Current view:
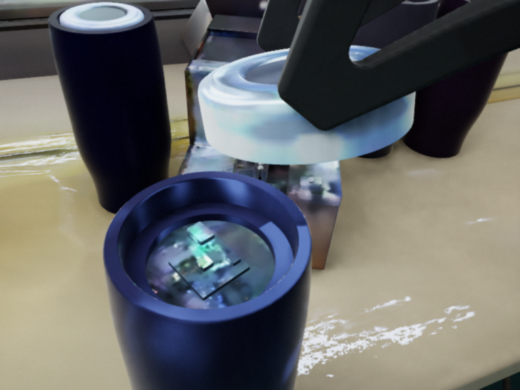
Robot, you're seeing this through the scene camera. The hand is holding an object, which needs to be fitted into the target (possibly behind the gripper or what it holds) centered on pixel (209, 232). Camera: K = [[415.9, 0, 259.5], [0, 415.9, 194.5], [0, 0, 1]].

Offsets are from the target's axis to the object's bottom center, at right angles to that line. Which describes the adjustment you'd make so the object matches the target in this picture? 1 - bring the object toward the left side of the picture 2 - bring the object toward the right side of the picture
1
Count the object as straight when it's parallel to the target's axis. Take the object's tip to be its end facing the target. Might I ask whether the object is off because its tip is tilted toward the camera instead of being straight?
Yes
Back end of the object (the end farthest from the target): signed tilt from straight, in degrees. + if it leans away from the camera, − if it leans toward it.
10°
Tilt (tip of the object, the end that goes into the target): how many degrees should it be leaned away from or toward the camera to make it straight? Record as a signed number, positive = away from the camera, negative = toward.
10°
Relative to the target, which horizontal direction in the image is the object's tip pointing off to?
Right
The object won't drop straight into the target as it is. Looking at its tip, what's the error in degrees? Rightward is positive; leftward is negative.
+9°
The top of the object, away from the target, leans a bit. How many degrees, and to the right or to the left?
9° to the left
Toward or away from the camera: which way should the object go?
Toward the camera
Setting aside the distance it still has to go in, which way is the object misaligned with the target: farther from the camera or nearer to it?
Farther
